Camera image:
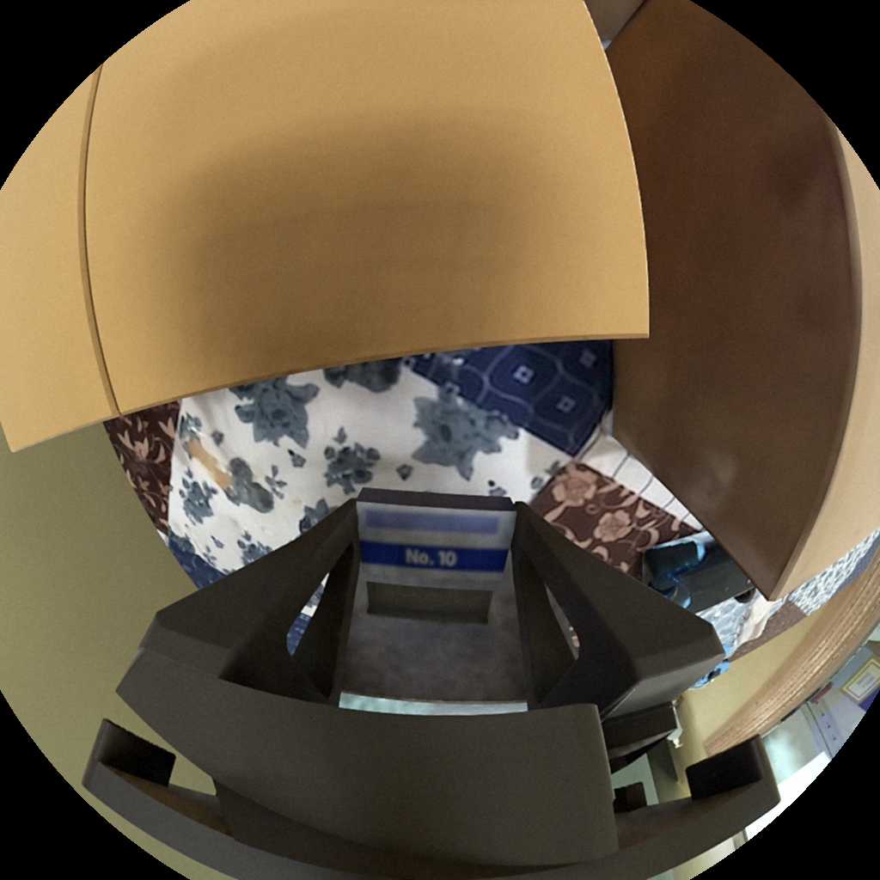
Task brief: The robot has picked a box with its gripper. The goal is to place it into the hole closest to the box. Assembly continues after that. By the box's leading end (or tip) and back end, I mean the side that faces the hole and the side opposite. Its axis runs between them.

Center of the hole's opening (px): (428, 603)
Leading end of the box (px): (432, 568)
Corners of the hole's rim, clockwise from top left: (366, 580), (493, 590), (497, 623), (357, 613)
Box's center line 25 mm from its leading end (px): (436, 506)
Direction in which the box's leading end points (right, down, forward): [-0.07, 0.97, 0.24]
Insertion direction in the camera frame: [-0.07, 0.91, 0.41]
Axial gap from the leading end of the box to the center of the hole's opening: 23.9 mm
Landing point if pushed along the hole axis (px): (428, 608)
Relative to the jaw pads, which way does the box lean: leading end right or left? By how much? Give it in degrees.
Left, 3°
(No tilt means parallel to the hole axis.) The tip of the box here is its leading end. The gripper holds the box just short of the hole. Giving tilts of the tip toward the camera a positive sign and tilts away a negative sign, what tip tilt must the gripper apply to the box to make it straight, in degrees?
-11°
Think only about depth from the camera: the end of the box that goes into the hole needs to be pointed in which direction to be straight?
Away from the camera
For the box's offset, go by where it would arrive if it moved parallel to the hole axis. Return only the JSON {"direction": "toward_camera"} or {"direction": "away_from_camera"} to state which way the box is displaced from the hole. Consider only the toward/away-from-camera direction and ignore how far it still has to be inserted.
{"direction": "toward_camera"}
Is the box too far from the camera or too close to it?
Too close to the camera, by 2.7 mm.
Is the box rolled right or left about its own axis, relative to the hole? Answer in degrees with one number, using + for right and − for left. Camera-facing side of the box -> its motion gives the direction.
1
